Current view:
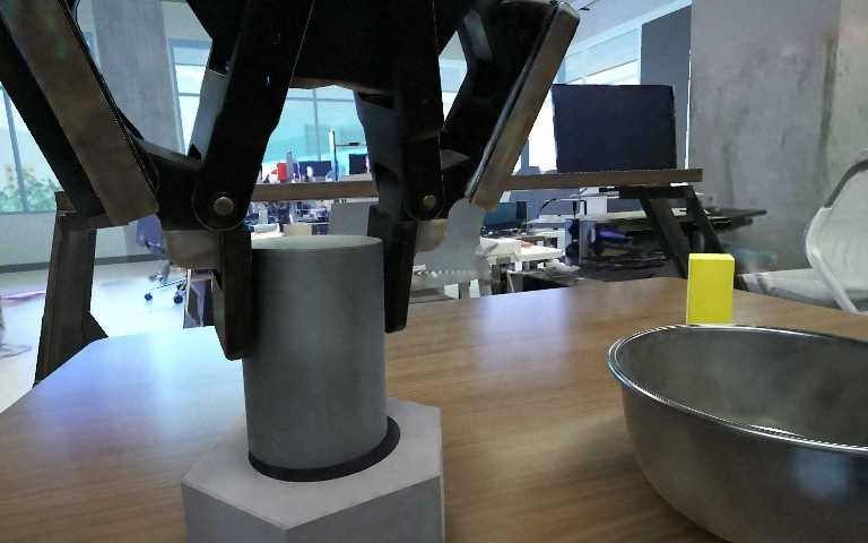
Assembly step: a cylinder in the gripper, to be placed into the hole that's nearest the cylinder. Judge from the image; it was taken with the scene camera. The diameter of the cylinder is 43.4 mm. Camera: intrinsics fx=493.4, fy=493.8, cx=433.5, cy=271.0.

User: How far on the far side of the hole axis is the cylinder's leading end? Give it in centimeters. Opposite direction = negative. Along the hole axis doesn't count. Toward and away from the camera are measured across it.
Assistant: 0.17
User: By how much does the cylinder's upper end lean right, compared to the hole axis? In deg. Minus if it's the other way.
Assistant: 2
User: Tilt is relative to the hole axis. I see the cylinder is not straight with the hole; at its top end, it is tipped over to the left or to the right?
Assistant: It is tipped to the right.
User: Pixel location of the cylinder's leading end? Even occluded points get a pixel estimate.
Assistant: [319, 432]
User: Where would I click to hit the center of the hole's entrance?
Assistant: [326, 439]
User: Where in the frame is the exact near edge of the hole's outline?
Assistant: [330, 479]
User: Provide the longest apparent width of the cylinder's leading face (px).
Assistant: 140 px
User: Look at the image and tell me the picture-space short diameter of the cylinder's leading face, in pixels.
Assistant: 63 px
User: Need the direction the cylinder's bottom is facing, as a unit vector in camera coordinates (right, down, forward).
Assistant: [0.01, 0.99, 0.16]
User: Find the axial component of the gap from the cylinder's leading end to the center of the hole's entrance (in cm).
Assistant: 0.18 cm
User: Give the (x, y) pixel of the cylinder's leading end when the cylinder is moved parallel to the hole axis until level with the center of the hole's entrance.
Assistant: [320, 437]
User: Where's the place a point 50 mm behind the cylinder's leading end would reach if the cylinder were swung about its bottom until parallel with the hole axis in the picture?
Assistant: [307, 280]
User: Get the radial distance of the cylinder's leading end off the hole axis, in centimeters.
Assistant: 0.27 cm
